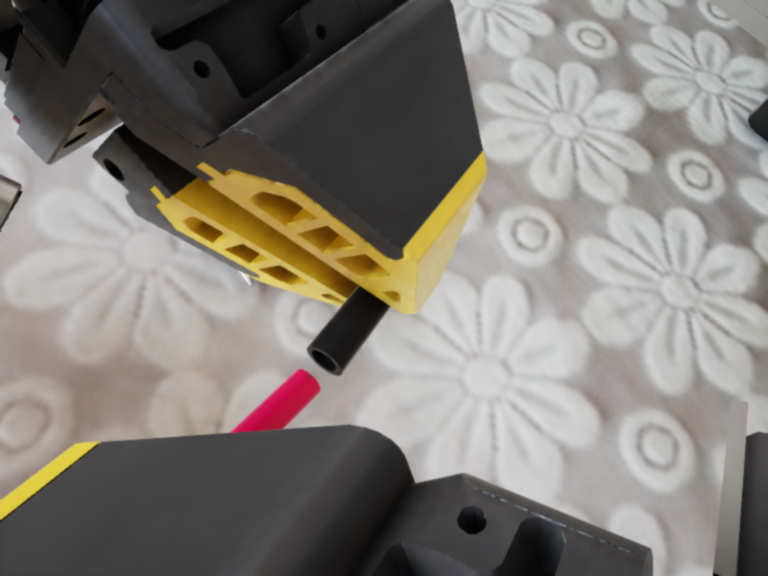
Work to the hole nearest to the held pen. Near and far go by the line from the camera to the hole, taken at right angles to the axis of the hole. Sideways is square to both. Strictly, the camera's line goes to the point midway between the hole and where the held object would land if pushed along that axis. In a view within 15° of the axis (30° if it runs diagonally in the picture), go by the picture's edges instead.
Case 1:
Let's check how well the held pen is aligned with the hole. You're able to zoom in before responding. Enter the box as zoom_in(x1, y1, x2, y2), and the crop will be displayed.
zoom_in(230, 320, 380, 470)
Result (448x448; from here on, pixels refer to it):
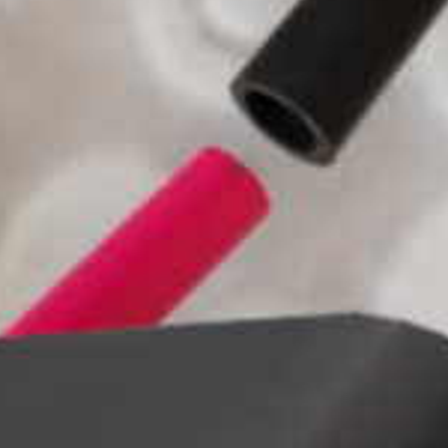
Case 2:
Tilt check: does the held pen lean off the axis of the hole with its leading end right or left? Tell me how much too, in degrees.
8° right
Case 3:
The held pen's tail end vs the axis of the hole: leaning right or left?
Left
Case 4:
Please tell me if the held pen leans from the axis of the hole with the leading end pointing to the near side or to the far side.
Far side
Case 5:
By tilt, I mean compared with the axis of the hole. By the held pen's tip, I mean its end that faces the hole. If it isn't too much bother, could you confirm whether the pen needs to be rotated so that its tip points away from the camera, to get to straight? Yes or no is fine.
No
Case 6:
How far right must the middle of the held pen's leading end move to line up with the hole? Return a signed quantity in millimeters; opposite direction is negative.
0.0
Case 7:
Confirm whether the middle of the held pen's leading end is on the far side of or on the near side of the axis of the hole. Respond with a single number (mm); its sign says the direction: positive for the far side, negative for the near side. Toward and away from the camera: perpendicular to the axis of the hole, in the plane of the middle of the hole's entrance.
0.0
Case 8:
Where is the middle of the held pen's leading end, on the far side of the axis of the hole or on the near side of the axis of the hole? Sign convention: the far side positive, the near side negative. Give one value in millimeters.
0.0
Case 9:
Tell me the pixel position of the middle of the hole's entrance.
[280, 123]
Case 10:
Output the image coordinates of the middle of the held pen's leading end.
[232, 185]
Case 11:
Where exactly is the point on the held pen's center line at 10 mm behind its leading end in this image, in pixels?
[141, 272]
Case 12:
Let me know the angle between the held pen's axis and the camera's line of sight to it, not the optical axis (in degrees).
64
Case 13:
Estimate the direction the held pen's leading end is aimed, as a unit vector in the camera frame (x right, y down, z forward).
[0.57, -0.52, 0.64]
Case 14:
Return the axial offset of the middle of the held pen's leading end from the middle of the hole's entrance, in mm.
6.3
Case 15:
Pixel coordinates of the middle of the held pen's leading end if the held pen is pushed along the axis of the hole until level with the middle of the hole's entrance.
[281, 123]
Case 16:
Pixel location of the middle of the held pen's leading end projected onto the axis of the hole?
[232, 184]
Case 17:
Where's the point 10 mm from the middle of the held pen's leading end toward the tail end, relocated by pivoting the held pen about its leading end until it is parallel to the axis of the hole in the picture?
[151, 290]
